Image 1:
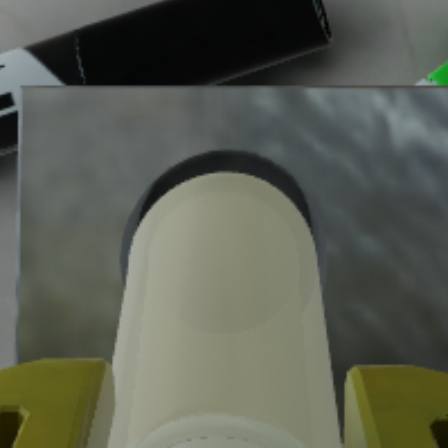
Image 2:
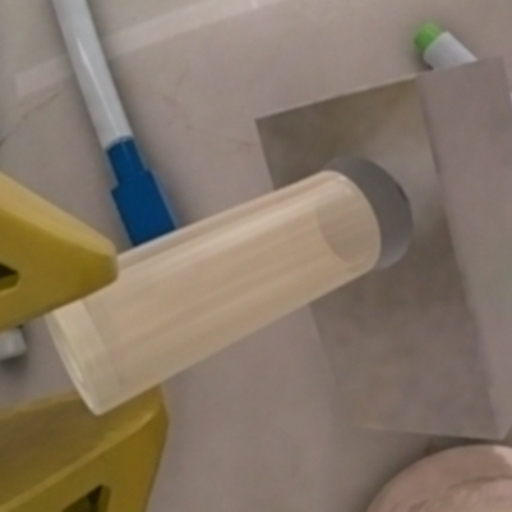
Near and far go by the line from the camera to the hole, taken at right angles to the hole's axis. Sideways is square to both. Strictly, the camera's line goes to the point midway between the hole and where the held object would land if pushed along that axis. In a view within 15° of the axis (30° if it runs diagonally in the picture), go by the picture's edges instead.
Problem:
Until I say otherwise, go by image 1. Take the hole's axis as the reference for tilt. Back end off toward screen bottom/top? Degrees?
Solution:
Toward screen bottom, 16°
